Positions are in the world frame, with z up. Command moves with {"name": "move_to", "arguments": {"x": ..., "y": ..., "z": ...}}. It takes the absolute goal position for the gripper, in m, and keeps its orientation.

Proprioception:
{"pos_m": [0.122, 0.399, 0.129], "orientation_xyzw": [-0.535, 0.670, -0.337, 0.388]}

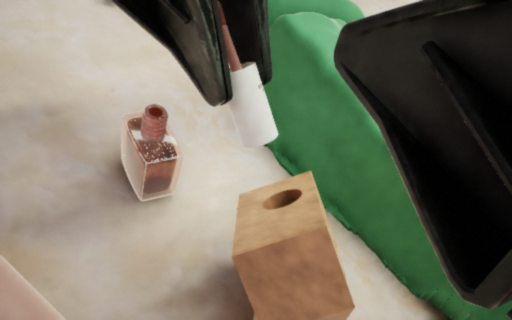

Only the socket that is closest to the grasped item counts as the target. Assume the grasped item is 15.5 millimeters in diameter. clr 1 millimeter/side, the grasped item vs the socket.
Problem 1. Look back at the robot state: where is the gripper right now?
[0.122, 0.399, 0.129]

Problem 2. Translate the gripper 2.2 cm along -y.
{"name": "move_to", "arguments": {"x": 0.122, "y": 0.377, "z": 0.129}}
